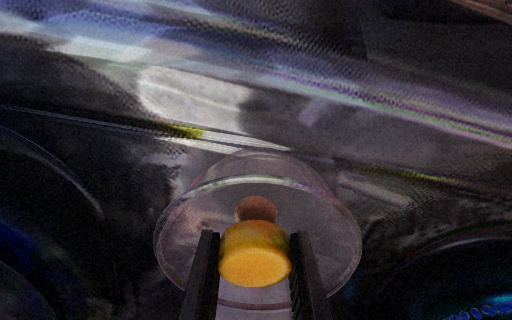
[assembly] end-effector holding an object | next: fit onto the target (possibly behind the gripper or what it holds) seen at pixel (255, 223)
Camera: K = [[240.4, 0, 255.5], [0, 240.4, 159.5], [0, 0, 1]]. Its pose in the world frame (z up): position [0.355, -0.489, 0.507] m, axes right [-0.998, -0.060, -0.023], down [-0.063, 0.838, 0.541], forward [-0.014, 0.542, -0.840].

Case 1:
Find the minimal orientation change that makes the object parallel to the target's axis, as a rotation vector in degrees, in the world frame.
[2, 1, 0]
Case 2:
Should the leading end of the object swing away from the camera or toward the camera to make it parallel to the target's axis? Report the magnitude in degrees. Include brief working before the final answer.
Leading end at (255, 241)
10 mm back along its center line: (254, 260)
If it were straight, that would be at (254, 260)
The difference has a component of 0.6 px away from the camera
At about 1.42 px/mm, that's 0.6 / 1.42 = 0.4 mm
Its back end leans asin(0.4 / 10) = 2° that way, so its leading end points toward the camera
Final answer: away, 2°
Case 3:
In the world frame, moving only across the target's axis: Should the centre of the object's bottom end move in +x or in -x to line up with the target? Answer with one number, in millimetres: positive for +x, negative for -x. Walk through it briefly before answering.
Move right ≈ 0.1 mm, along [-1.00, -0.04, 0.00]
Move away from the camera ≈ 6.9 mm, along [-0.04, 1.00, 0.00]
x: 0.1 × -1.0 + 6.9 × -0.04 = -0.4 mm
Final answer: -0.4
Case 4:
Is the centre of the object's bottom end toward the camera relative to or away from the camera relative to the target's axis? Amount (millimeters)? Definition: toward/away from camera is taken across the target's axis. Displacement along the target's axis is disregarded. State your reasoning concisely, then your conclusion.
Leading end at (255, 241), target at (255, 223)
Gap along the axis ≈ 17.0 mm
Pushed straight on, it lands at (255, 214)
Its miss has a component of 9.1 px toward the camera
Scale that way ≈ 1.32 px/mm
Offset = 9.1 / 1.32 = 6.9 mm
Final answer: toward, 6.9 mm
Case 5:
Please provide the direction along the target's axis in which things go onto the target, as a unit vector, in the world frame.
[0.00, 0.00, -1.00]
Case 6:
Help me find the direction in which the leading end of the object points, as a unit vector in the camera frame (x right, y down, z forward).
[0.02, -0.58, 0.82]
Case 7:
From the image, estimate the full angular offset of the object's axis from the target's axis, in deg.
3°
